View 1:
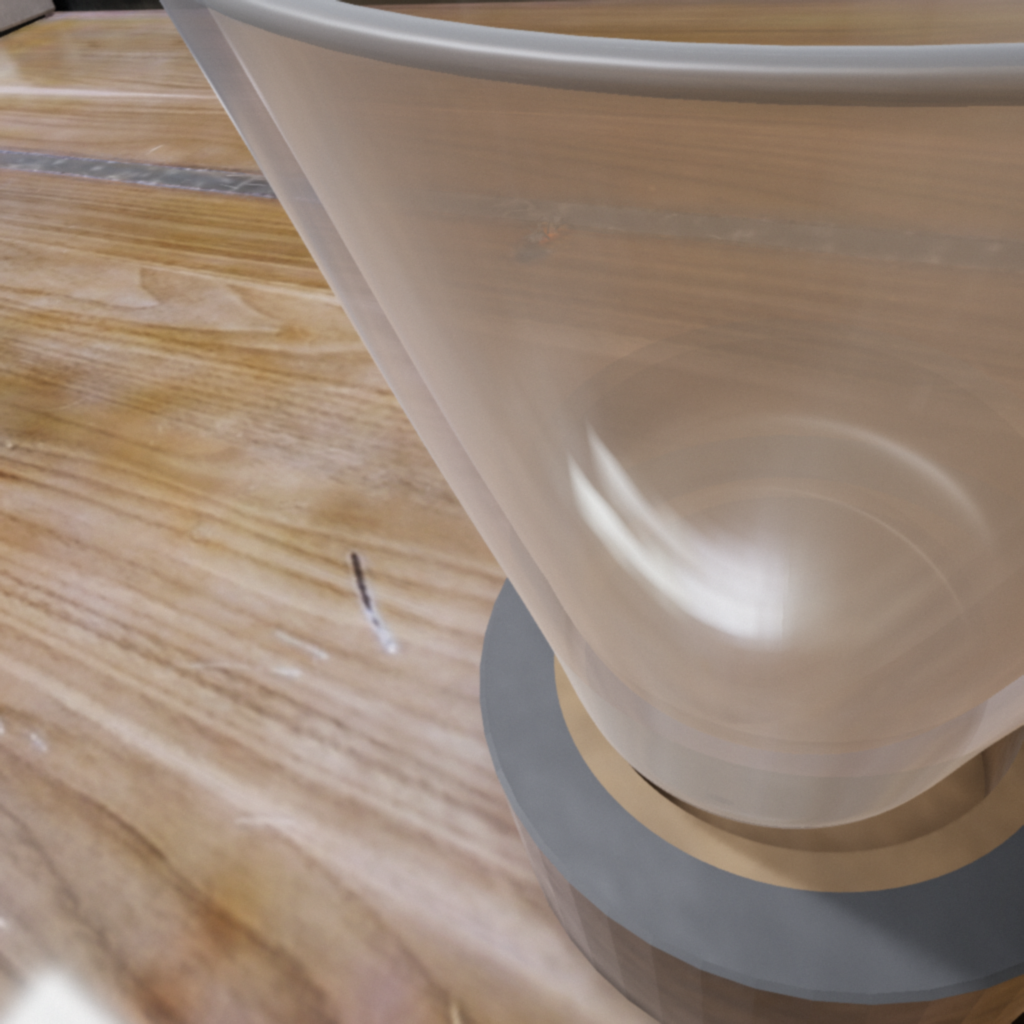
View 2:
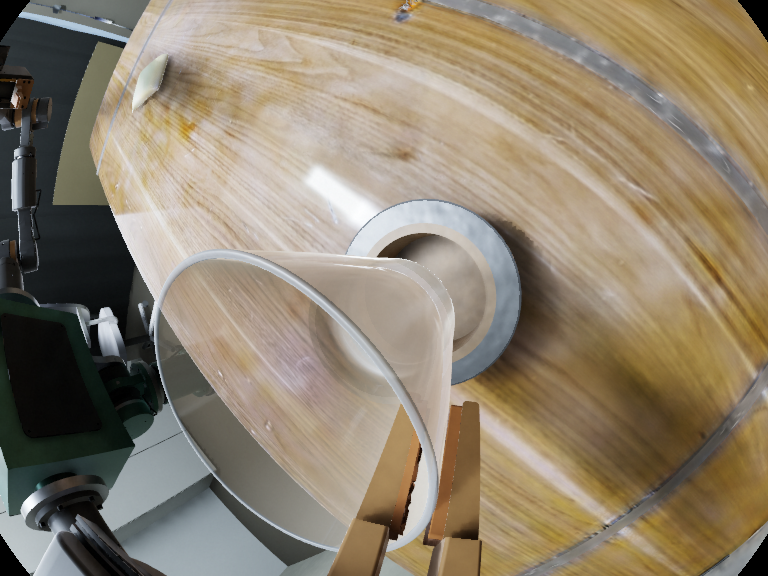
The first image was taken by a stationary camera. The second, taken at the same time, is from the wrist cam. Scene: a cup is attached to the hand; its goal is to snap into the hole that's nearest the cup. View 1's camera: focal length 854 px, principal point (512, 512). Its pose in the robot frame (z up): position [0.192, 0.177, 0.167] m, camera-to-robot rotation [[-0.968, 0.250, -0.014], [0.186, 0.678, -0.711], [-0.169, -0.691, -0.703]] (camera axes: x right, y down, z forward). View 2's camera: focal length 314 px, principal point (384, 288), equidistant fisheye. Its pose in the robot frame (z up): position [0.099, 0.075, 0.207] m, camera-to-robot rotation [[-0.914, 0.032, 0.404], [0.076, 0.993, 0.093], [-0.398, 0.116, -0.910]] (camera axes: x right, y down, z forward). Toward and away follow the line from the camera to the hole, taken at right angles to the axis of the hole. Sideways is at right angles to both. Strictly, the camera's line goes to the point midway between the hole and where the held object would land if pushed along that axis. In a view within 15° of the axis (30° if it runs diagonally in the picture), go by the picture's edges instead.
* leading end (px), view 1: (765, 633)
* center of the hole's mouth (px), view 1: (793, 644)
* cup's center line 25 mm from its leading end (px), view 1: (782, 535)
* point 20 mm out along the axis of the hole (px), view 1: (801, 568)
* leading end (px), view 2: (398, 314)
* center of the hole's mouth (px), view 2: (422, 297)
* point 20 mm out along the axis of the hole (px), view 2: (410, 302)
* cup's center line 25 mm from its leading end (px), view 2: (379, 331)
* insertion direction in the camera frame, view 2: [0.40, -0.12, 0.91]
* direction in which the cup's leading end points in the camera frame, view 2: [0.38, -0.22, 0.90]
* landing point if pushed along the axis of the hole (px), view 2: (408, 309)
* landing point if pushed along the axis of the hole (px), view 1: (761, 690)

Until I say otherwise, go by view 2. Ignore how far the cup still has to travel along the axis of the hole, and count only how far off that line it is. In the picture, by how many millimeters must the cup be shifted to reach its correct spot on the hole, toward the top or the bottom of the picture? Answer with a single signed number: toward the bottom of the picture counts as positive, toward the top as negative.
-2.5 mm

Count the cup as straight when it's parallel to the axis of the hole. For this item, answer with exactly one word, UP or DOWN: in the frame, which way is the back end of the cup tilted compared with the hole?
DOWN

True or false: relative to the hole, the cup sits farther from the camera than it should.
True

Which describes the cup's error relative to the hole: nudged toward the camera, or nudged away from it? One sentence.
It's nudged away from the camera.

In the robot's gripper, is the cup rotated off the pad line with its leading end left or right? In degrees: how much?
9 degrees right
